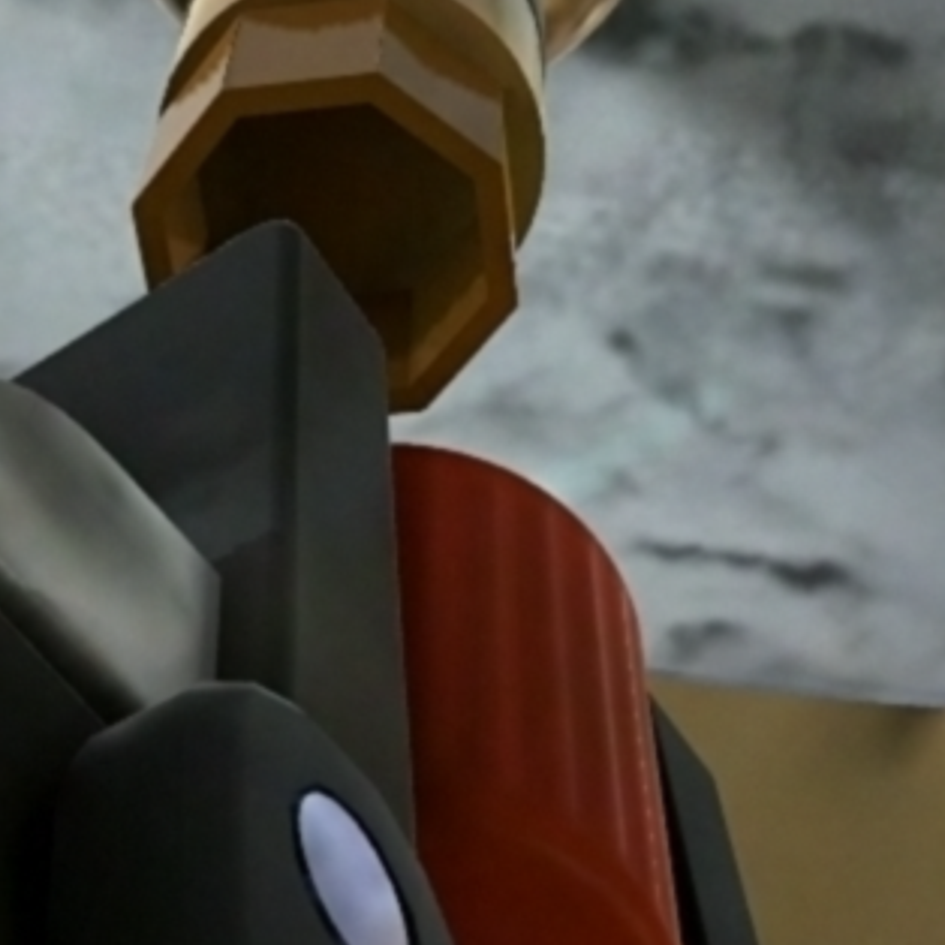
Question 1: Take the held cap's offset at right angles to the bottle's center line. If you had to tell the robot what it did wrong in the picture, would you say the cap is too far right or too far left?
I'd say it's too far right.

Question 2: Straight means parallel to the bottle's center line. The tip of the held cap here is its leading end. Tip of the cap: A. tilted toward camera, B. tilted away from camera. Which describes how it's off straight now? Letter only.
B

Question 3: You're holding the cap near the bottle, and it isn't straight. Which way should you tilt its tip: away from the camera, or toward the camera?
toward

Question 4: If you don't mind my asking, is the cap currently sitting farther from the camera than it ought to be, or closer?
farther

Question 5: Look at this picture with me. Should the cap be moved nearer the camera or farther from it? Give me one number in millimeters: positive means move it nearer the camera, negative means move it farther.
+10.3 mm

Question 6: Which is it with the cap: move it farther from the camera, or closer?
Move it closer to the camera, 10.3 mm.

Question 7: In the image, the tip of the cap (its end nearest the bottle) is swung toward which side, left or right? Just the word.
left
